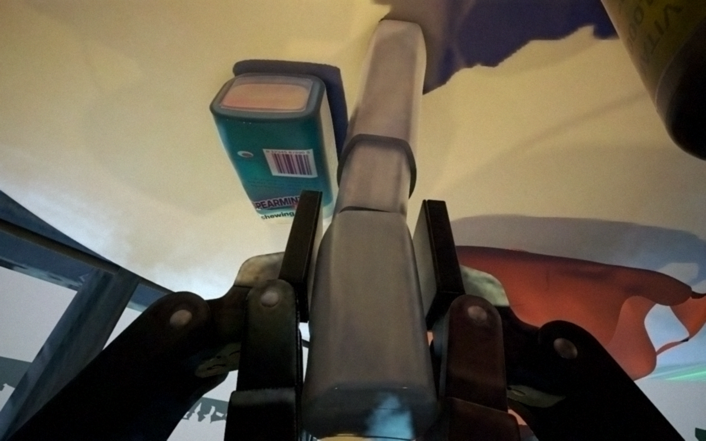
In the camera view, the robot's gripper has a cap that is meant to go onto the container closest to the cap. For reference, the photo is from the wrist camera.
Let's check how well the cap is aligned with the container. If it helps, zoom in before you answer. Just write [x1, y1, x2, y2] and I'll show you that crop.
[170, 41, 570, 441]
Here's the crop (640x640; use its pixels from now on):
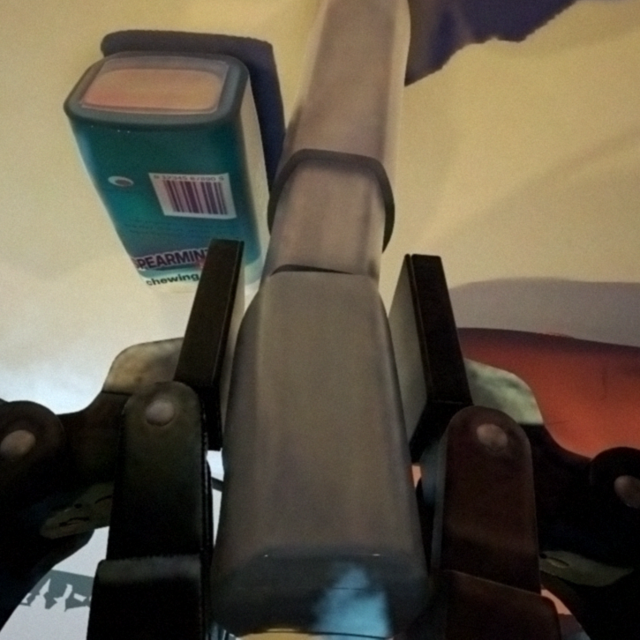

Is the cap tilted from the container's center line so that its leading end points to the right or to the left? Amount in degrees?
Left, 8°

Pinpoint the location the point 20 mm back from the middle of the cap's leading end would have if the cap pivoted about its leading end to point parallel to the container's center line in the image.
(294, 462)

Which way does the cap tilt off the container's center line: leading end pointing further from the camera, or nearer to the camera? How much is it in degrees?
Further, 13°

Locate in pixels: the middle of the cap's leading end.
(311, 357)

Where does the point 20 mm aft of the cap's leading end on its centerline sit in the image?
(313, 454)

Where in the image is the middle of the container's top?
(313, 324)

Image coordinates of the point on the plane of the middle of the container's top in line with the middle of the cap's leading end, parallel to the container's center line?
(317, 319)

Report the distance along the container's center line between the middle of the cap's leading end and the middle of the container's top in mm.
8 mm

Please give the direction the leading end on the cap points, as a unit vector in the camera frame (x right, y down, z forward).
[0.01, -0.70, 0.71]

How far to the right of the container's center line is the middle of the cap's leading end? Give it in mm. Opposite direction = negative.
+1

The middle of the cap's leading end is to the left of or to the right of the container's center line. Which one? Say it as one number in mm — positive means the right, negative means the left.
+1

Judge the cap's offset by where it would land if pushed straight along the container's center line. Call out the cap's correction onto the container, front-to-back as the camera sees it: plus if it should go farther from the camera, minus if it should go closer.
+2 mm

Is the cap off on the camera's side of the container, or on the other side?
the camera's side

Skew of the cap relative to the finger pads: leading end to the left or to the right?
Left
